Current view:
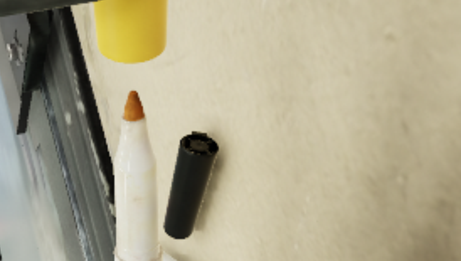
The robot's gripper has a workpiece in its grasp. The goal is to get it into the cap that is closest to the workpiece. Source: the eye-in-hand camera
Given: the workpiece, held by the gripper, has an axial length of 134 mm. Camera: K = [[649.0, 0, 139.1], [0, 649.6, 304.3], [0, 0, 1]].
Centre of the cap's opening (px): [132, 44]
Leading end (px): [133, 90]
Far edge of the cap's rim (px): [131, 28]
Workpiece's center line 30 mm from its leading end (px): [138, 235]
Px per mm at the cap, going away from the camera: 3.6
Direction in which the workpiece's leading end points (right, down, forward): [-0.02, -0.73, -0.69]
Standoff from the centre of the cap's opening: 8.3 mm
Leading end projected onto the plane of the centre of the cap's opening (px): [131, 44]
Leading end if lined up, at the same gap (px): [134, 90]
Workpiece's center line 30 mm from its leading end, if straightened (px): [138, 219]

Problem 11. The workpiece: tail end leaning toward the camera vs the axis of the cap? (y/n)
Yes
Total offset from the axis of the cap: 0.2 mm
